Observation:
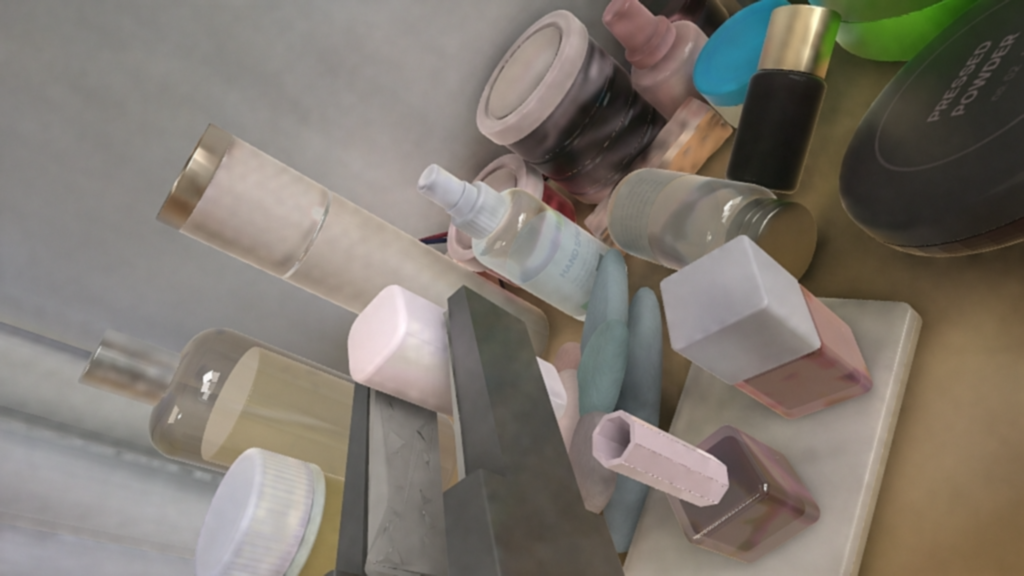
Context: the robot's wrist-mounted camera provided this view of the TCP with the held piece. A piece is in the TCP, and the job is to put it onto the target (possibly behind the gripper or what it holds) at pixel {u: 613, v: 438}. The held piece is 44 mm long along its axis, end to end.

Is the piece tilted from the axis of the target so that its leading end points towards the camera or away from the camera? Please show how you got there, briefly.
If it were straight, the piece would be seen about 52° from end-on
It's seen about 46° from end-on
Its back end leans 52 - 46 = 6° towards the camera, so its leading end points away from the camera
Final answer: away
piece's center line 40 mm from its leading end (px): (388, 337)
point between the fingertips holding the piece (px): (438, 355)
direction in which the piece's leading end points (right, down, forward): [0.69, 0.41, 0.59]
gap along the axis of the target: 26.6 mm
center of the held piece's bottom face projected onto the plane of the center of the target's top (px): (615, 439)
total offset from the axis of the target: 0.8 mm
